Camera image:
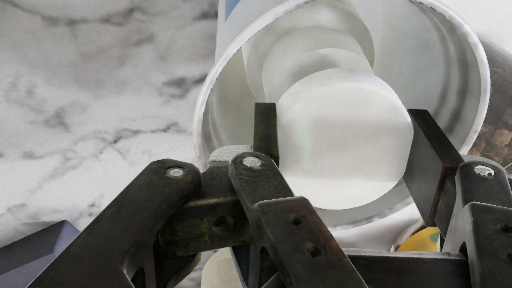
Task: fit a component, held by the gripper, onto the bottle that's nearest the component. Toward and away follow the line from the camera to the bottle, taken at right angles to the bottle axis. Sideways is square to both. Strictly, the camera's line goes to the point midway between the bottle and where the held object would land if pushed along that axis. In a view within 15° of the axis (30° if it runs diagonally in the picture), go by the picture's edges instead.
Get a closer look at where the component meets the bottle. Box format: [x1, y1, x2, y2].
[220, 20, 450, 250]
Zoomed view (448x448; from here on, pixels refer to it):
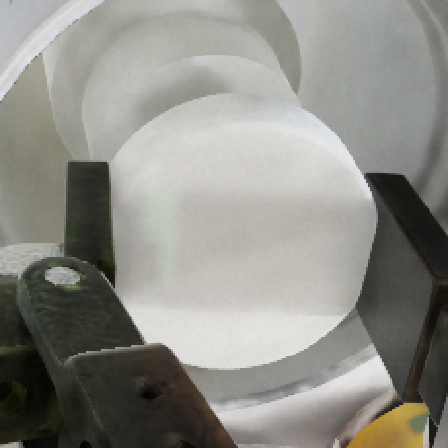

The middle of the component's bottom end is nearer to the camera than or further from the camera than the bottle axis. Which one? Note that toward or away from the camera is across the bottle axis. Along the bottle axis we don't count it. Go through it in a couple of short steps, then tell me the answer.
Leading end at (225, 219), bottle at (199, 152)
Gap along the axis ≈ 17.5 mm
Pushed straight on, it lands at (204, 163)
Its miss has a component of 12.4 px further from the camera
Scale that way ≈ 4.26 px/mm
Offset = 12.4 / 4.26 = 2.9 mm
=> further

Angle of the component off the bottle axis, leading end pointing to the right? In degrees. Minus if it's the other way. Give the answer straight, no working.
1

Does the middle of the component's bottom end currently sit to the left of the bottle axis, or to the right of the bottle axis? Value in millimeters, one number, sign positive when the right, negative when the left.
0.2

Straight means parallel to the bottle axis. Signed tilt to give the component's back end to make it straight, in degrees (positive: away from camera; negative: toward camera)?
+12°

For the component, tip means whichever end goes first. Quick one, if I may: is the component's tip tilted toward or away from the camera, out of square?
Away
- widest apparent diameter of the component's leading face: 271 px
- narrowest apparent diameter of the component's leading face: 235 px
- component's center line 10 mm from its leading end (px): (235, 246)
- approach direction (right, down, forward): [-0.10, -0.63, 0.77]
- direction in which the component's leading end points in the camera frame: [-0.02, -0.47, 0.88]
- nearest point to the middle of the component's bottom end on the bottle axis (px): (220, 208)
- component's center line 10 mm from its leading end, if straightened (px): (239, 256)
